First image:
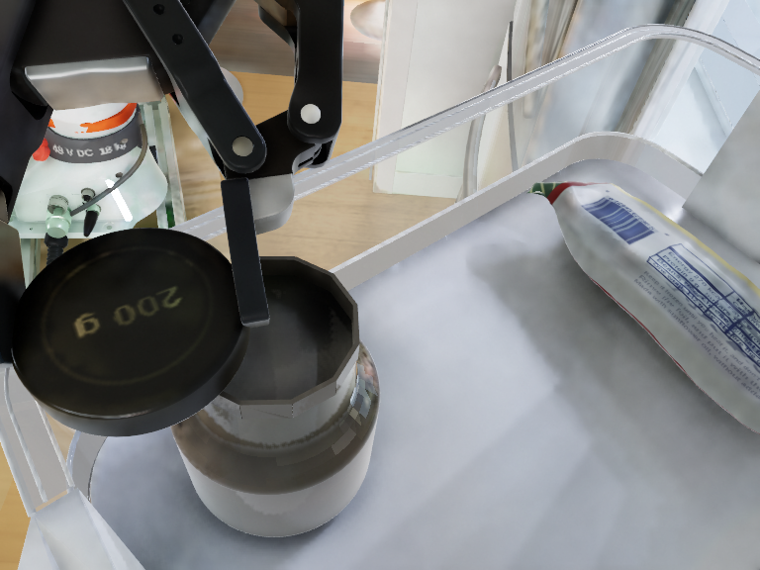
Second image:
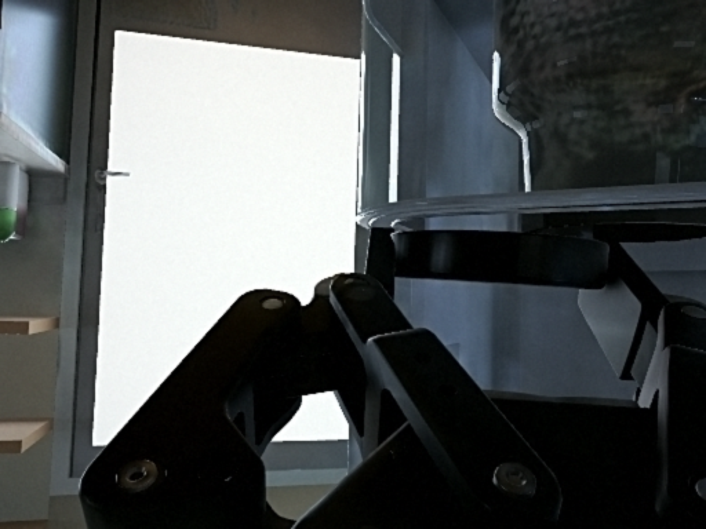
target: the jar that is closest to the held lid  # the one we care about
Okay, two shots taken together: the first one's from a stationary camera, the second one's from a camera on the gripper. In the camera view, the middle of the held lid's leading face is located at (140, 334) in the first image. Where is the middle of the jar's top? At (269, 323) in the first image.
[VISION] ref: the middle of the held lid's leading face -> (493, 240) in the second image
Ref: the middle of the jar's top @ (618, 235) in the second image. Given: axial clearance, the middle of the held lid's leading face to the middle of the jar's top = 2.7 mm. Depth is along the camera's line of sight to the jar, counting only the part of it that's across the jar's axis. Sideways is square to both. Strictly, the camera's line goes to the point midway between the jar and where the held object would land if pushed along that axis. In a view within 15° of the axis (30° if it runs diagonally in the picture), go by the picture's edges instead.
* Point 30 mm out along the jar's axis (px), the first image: (262, 255)
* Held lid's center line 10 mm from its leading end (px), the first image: (131, 314)
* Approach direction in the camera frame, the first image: [-0.08, 0.61, 0.79]
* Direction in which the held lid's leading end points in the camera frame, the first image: [-0.06, 0.58, 0.81]
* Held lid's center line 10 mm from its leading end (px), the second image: (491, 276)
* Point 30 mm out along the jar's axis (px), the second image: (617, 343)
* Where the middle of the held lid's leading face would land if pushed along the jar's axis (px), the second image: (494, 230)
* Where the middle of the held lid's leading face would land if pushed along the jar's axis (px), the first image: (143, 340)
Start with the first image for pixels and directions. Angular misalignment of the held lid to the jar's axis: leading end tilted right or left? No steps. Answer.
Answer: Right
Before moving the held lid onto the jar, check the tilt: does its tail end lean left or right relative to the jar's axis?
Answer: Left
